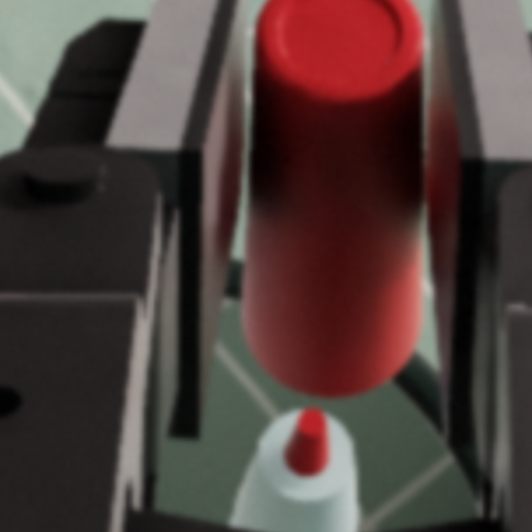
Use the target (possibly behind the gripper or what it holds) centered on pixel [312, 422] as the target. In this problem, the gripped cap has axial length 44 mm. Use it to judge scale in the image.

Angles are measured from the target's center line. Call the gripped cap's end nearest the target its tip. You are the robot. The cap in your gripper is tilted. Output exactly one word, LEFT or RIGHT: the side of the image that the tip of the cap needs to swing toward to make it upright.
LEFT
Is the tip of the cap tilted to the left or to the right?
The tip is tilted to the right.
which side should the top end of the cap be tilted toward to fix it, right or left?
right
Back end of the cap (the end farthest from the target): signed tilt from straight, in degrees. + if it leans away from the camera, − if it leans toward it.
-3°
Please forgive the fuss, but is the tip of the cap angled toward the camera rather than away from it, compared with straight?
No
